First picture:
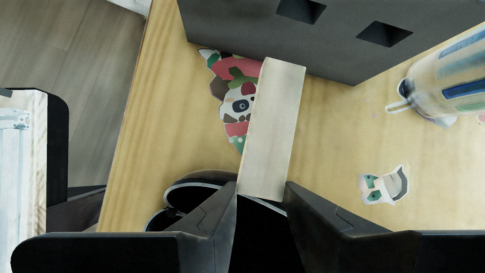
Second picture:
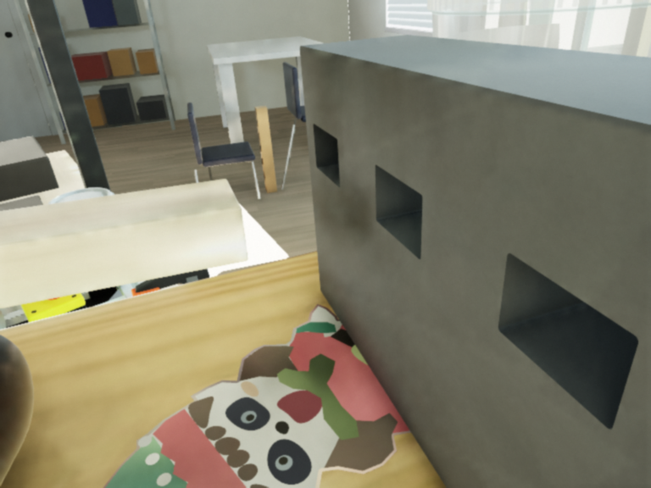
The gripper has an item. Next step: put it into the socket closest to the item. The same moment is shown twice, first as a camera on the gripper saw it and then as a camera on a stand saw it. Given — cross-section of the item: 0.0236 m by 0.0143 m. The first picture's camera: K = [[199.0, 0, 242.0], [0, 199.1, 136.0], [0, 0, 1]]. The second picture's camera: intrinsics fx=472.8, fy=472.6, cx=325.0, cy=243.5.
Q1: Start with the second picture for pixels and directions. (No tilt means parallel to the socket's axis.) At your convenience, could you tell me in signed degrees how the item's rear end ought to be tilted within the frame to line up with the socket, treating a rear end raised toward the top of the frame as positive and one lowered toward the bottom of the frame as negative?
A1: -2°

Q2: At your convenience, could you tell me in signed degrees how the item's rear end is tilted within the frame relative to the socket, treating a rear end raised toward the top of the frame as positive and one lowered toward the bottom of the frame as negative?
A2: +2°

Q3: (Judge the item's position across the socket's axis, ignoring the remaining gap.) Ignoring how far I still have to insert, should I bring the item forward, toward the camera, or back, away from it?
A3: I should bring it forward.

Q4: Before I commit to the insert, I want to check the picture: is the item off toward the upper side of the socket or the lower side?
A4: It's off toward the upper side in the picture.

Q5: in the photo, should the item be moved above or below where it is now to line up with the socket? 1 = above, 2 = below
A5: 2
